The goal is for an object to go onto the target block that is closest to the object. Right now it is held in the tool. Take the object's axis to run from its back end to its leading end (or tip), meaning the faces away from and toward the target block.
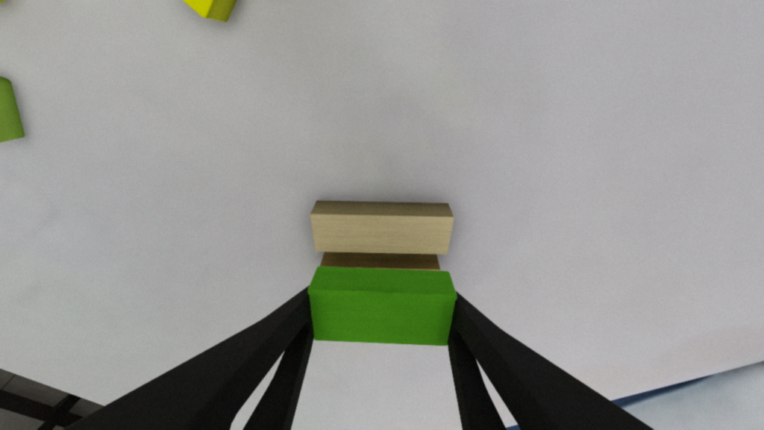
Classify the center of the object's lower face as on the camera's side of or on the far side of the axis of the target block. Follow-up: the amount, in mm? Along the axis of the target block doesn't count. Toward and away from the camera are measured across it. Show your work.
Leading end at (382, 293), target block at (381, 235)
Gap along the axis ≈ 30.2 mm
Pushed straight on, it lands at (383, 250)
Its miss has a component of 14.8 px away from the camera
Scale that way ≈ 1.49 px/mm
Offset = 14.8 / 1.49 = 9.9 mm
Final answer: 9.9 mm to the far side
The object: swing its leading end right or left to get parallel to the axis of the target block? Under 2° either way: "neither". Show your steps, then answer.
Leading end at (382, 293)
10 mm back along its center line: (381, 310)
If it were straight, that would be at (381, 312)
The difference has a component of 0.4 px left
At about 2.42 px/mm, that's 0.4 / 2.42 = 0.2 mm
Its back end leans asin(0.2 / 10) = 1° that way, so its leading end points right
Final answer: neither
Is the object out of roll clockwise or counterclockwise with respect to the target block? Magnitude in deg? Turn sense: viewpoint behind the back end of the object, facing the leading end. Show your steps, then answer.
Across its leading end, its midline runs from (319, 290) to (445, 295)
Matched to the target block, that would run from (319, 291) to (445, 295)
So it's rolled about 0°
Final answer: 0°
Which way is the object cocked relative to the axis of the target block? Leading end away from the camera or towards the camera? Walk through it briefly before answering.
If it were straight, the object would be seen about 48° from end-on
It's seen about 42° from end-on
Its back end leans 48 - 42 = 6° towards the camera, so its leading end points away from the camera
Final answer: away
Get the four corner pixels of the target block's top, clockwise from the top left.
(309, 213), (454, 216), (447, 255), (314, 252)
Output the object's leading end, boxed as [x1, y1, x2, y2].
[316, 265, 449, 318]
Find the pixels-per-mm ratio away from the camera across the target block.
1.5
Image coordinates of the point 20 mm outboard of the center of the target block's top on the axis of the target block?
(380, 260)
